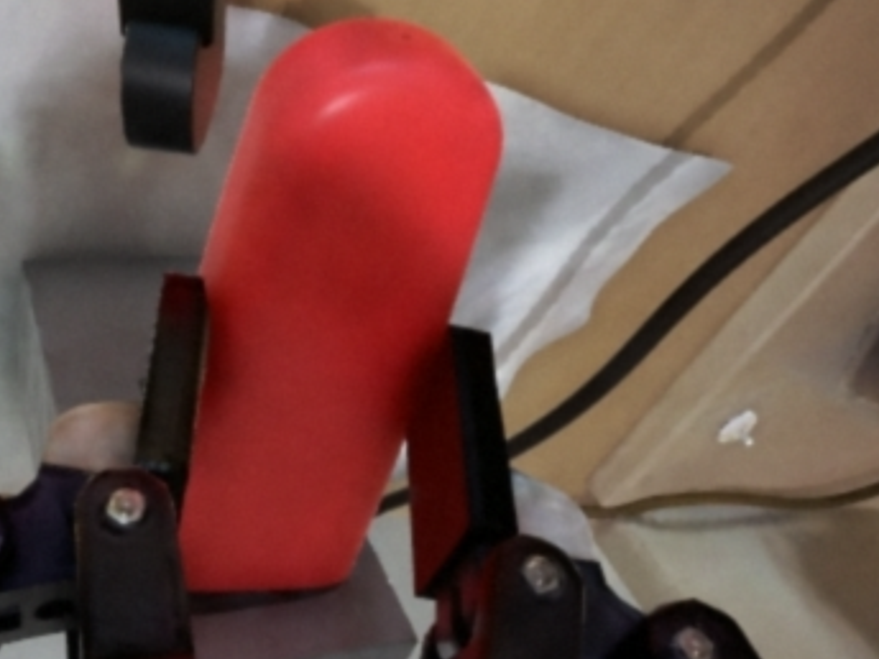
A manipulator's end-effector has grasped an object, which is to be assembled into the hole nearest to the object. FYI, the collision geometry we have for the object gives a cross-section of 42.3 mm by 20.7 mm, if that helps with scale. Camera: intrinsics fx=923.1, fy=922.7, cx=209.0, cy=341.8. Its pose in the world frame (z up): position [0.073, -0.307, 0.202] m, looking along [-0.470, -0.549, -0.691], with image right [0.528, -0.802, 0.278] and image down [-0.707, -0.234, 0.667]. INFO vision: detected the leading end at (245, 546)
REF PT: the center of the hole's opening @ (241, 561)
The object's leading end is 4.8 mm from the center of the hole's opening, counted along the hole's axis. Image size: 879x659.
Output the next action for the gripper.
Turn the object 7.7 deg counterclockwise, as seen from its tail end. Then guide it straight in.
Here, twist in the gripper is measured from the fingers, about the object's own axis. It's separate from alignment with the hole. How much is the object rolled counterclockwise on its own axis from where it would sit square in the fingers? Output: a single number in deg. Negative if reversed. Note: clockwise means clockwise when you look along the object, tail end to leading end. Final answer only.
+12.4
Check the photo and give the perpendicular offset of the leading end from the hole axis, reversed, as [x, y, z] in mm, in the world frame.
[0.0, -0.1, 0.2]
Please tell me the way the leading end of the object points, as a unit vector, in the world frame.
[-0.92, -0.39, 0.02]
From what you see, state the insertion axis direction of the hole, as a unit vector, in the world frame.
[-0.92, -0.39, 0.00]
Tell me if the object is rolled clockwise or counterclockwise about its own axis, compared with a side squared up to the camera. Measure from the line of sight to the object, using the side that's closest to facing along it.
counterclockwise
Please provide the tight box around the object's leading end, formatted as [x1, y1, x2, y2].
[138, 505, 350, 592]
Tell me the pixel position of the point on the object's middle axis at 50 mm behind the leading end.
(302, 360)
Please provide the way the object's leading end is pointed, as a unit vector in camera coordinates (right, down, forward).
[-0.16, 0.76, 0.63]
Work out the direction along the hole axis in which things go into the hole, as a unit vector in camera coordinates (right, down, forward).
[-0.18, 0.74, 0.65]
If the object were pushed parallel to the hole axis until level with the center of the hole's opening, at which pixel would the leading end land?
(240, 560)
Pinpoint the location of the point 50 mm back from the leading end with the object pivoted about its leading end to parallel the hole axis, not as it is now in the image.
(307, 364)
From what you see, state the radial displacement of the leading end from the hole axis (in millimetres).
0 mm
